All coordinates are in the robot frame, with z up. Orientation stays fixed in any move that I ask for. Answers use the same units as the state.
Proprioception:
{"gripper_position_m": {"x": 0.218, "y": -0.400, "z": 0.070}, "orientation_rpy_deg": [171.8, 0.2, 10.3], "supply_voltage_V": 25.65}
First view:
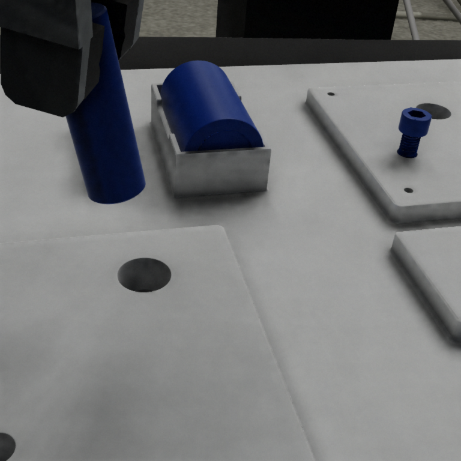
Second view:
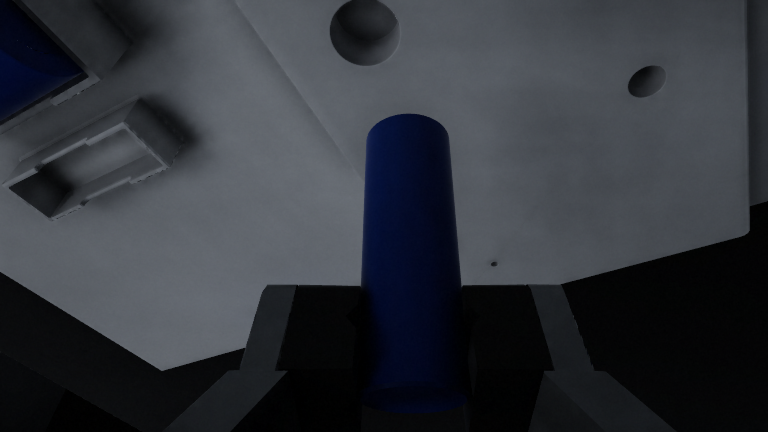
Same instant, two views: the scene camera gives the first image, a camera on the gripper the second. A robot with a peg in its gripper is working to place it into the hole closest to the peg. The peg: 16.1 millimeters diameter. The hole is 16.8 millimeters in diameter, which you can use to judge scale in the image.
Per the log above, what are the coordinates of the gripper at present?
{"x": 0.218, "y": -0.400, "z": 0.070}

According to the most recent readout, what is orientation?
[171.8, 0.2, 10.3]

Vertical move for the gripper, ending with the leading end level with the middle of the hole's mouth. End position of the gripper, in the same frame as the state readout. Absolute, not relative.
{"x": 0.218, "y": -0.400, "z": 0.033}
